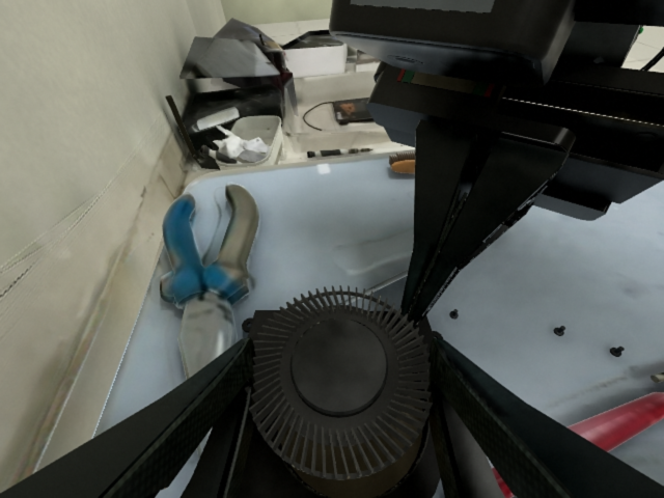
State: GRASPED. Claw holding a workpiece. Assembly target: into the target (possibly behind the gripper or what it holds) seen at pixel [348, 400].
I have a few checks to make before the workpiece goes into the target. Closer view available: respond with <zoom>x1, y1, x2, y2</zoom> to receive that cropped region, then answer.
<zoom>130, 148, 480, 498</zoom>
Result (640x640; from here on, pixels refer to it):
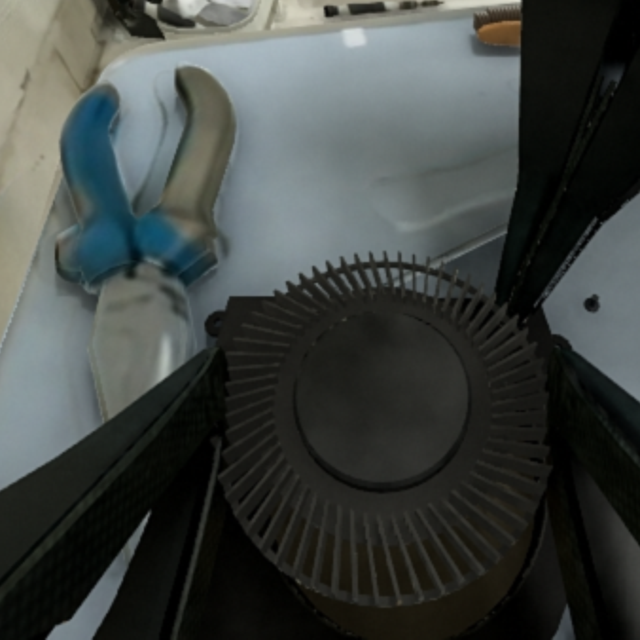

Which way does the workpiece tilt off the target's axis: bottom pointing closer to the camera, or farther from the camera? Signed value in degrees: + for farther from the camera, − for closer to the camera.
-2

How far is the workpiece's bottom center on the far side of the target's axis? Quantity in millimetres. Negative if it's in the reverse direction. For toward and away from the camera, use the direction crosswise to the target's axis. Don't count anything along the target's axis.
3

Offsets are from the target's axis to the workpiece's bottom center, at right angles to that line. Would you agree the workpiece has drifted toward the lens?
No

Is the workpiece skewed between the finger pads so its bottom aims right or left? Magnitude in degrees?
right, 1 deg

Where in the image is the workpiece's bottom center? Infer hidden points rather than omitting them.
[382, 400]

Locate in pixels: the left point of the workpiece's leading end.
[217, 411]

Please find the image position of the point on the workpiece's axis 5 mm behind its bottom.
[381, 388]

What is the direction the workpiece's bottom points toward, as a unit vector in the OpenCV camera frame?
[0.04, 0.69, 0.73]

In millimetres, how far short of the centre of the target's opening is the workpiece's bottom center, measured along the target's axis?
Hard to tell from nearly end-on: probably 24 to 39 mm. A look from the side would settle it.

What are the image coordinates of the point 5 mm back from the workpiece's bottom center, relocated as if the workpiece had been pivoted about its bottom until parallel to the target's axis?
[381, 389]

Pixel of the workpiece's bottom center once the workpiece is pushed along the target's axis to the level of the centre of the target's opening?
[387, 448]

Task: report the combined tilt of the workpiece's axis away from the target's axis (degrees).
2 deg
